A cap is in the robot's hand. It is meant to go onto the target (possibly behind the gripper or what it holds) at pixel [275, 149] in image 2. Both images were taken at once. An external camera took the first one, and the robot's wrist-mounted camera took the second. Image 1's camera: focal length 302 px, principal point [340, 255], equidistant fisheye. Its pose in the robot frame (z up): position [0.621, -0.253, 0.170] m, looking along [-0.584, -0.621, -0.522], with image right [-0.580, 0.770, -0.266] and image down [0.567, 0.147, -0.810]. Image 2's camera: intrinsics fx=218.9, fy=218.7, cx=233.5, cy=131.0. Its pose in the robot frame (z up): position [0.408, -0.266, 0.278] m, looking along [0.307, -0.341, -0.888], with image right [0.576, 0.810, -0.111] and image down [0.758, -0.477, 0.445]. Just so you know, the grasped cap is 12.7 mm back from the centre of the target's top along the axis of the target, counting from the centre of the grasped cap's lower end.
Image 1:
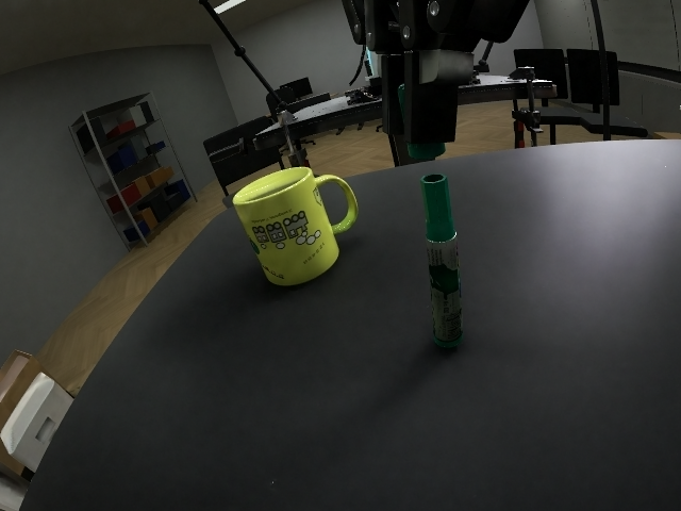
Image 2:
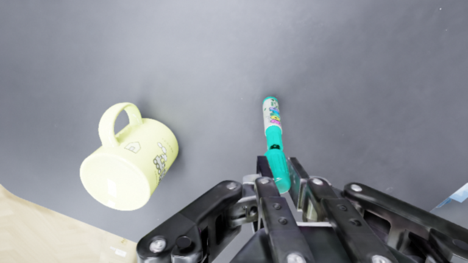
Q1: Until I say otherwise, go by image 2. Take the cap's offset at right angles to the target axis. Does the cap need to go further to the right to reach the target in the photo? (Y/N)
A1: Y
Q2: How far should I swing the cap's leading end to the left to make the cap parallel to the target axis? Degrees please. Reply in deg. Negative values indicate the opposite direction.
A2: -4.1
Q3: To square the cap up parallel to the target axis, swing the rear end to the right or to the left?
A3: left
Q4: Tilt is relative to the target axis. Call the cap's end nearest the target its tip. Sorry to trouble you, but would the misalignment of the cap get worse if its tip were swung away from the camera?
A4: No
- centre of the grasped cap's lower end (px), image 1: [427, 152]
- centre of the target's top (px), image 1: [433, 178]
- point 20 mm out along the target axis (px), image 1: [426, 137]
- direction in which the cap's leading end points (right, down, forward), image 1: [0.29, 0.75, 0.59]
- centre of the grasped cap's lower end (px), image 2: [273, 157]
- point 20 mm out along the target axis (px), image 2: [276, 163]
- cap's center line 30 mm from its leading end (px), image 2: [279, 184]
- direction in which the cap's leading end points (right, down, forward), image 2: [0.03, -0.49, 0.87]
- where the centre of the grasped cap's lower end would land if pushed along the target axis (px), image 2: [273, 149]
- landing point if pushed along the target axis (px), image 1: [431, 177]
